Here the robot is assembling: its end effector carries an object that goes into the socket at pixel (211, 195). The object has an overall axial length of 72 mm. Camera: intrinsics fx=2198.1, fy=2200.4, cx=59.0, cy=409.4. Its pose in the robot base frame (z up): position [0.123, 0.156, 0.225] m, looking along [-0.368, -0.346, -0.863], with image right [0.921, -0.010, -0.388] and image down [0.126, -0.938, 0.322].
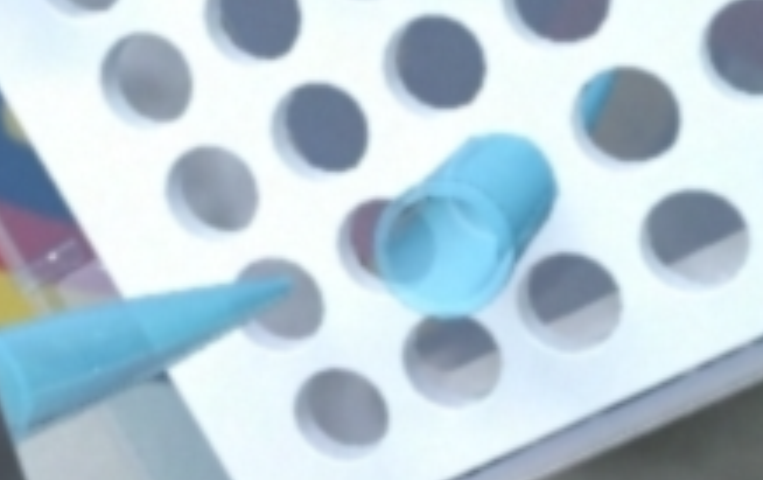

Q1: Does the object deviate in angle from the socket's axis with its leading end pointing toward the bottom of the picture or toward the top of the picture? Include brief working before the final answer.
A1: Leading end at (285, 286)
30 mm back along its center line: (125, 343)
If it were straight, that would be at (153, 407)
The difference has a component of 58.2 px toward the top of the picture
At about 13.87 px/mm, that's 58.2 / 13.87 = 4.2 mm
Its back end leans asin(4.2 / 30) = 8° that way, so its leading end points toward the bottom of the picture
Answer: down
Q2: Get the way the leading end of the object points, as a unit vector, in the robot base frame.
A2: [0.07, -0.14, -0.99]
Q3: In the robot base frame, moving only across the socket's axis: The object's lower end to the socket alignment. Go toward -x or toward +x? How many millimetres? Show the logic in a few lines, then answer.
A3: Move to the right ≈ -7.2 mm, along [1.00, -0.01, 0.00]
Move toward the bottom of the picture ≈ -6.1 mm, along [-0.01, -1.00, 0.00]
x: -7.2 × 1.0 + -6.1 × -0.01 = -7.1 mm
Answer: 7.1 mm -x
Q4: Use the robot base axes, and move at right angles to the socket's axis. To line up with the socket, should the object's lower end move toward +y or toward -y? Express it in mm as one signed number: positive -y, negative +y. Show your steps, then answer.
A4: Move to the right ≈ -7.2 mm, along [1.00, -0.01, 0.00]
Move toward the bottom of the picture ≈ -6.1 mm, along [-0.01, -1.00, 0.00]
y: -7.2 × -0.01 + -6.1 × -1.0 = 6.2 mm
Answer: -6.2
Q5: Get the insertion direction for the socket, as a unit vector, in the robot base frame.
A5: [0.00, 0.00, -1.00]
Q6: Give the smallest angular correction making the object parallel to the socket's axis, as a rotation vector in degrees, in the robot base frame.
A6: [8, 4, 0]
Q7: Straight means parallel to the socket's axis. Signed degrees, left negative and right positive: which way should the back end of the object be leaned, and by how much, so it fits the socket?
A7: +4°
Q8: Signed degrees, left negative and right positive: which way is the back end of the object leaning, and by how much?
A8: -4°
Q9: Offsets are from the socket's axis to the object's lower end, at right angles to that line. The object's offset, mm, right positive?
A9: 7.2 mm
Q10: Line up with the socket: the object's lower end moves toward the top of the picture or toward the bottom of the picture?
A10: up
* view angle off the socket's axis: 24 degrees
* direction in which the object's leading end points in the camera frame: [0.45, -0.18, 0.87]
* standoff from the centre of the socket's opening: 2.2 mm
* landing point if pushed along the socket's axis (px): (293, 278)
